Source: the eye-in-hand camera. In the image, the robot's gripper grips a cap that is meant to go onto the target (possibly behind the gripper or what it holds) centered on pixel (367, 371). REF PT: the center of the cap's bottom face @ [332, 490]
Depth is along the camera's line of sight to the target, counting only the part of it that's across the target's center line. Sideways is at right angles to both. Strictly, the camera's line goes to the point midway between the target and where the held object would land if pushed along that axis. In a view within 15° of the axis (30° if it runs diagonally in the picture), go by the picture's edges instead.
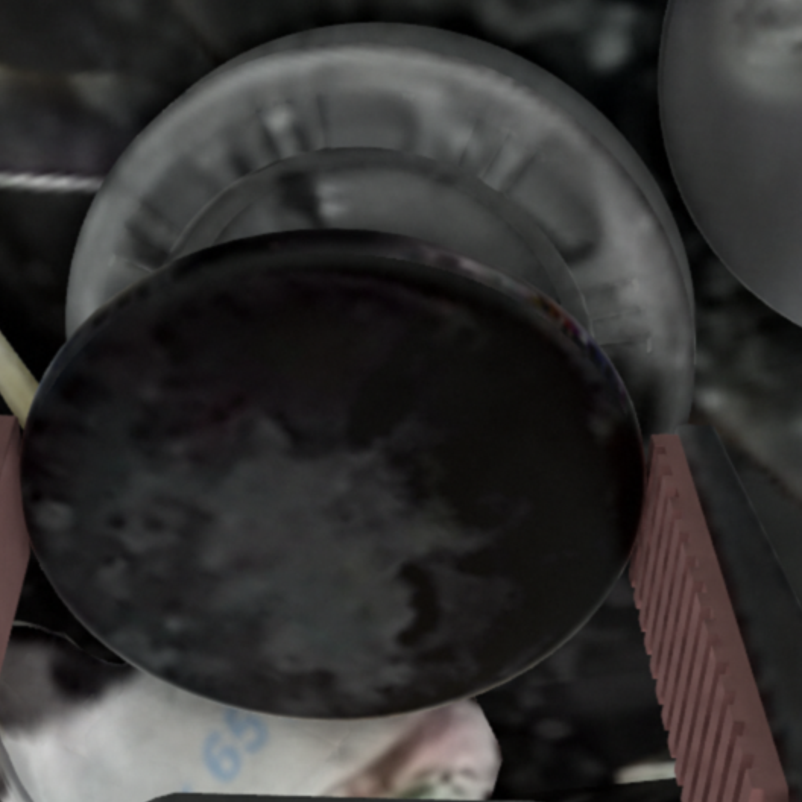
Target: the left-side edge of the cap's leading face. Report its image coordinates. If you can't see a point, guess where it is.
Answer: [28, 409]
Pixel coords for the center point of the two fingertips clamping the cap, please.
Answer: [332, 454]
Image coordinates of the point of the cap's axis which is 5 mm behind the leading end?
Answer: [331, 519]
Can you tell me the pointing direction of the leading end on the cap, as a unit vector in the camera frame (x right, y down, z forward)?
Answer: [0.01, -0.65, 0.76]
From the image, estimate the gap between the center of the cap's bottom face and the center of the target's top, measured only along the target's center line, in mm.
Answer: 18.1
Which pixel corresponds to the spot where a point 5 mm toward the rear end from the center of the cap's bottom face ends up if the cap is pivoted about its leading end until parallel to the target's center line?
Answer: [323, 510]
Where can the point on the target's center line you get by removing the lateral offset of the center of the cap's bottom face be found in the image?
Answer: [338, 434]
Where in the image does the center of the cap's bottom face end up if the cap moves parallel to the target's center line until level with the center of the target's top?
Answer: [360, 424]
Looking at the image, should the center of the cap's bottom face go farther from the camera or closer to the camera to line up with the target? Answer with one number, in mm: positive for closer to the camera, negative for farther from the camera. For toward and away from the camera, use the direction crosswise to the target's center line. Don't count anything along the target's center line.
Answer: 6.9
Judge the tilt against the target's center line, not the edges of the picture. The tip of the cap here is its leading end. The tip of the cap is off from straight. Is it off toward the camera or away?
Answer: toward
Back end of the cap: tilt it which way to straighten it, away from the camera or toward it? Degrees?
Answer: Toward the camera, 9°
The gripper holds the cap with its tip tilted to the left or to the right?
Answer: The tip is tilted to the left.
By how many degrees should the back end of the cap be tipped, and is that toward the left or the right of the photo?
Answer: 15°, toward the left.
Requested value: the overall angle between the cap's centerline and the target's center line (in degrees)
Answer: 17
